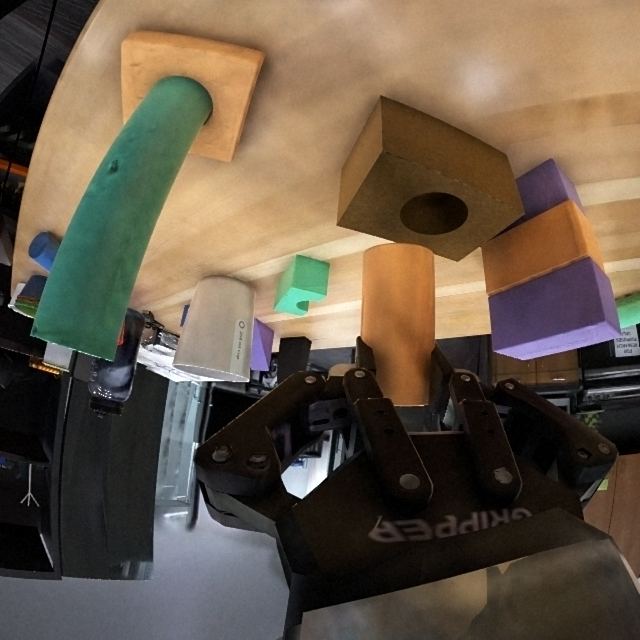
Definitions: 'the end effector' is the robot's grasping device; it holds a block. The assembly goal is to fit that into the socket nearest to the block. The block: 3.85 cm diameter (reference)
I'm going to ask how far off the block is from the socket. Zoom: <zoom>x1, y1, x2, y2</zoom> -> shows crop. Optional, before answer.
<zoom>250, 120, 560, 430</zoom>
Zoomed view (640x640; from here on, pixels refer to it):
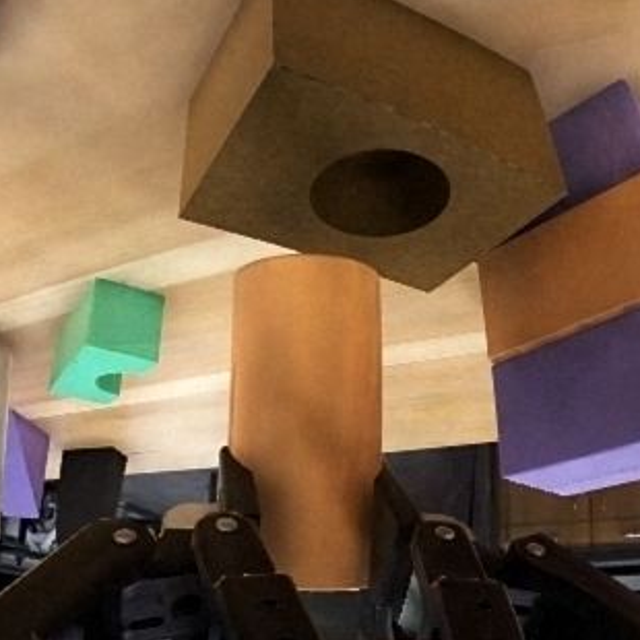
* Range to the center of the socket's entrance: 18.9 cm
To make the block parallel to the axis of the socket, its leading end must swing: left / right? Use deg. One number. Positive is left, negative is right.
1
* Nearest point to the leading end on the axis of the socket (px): (387,275)
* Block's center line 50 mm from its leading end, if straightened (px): (303,470)
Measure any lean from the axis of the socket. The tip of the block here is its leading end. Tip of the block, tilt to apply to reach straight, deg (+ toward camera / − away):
-12°
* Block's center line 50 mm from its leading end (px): (303,476)
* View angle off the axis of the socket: 52 degrees
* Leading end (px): (306,279)
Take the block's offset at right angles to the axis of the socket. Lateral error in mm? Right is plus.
-20.8 mm
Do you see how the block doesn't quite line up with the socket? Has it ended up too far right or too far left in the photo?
It's ended up too far left.
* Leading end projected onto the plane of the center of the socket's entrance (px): (305,201)
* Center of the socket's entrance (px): (380,196)
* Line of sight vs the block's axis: 71 degrees
